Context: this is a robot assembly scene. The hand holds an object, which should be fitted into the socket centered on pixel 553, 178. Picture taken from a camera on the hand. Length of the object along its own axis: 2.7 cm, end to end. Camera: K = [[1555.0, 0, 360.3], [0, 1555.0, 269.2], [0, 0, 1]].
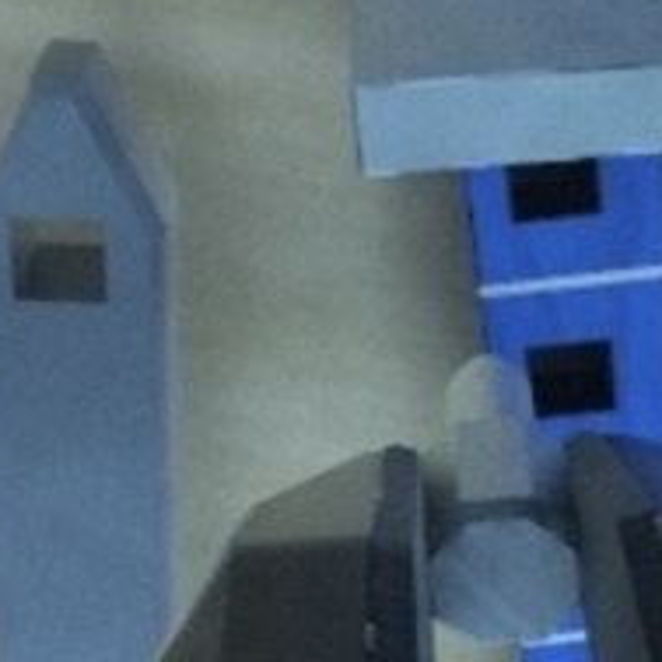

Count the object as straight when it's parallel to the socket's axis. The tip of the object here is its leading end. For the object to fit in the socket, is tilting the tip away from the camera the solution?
No
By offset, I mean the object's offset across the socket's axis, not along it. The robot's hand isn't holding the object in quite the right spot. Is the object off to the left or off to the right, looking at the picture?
It's off to the left.
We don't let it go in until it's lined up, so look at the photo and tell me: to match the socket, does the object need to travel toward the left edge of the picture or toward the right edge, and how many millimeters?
Toward the right edge, 8.1 mm
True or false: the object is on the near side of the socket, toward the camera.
False
